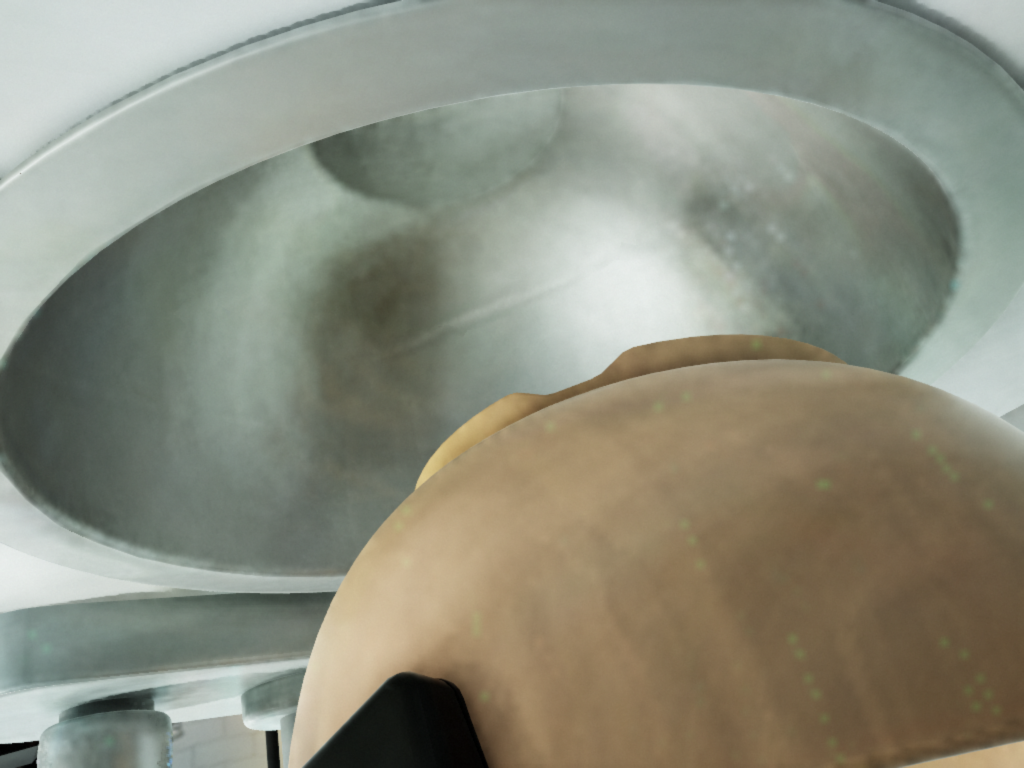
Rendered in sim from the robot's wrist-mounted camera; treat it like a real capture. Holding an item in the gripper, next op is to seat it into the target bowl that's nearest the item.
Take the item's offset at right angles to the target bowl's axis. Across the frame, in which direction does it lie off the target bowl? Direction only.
right

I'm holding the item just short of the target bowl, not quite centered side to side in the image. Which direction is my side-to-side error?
Rightward.

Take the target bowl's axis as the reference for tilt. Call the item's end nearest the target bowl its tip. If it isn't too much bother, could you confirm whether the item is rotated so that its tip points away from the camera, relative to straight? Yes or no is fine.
Yes

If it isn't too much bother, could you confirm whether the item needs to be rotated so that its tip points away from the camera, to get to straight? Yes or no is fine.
No

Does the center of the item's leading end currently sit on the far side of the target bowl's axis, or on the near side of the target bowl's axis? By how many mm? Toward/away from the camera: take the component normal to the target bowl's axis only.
8.9 mm to the far side
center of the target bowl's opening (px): [503, 423]
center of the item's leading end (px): [639, 472]
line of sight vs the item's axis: 64.0°
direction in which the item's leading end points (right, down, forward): [-0.19, -0.81, 0.55]
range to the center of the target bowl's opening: 14.5 cm
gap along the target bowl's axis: 10.6 mm
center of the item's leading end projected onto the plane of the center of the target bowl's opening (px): [622, 415]
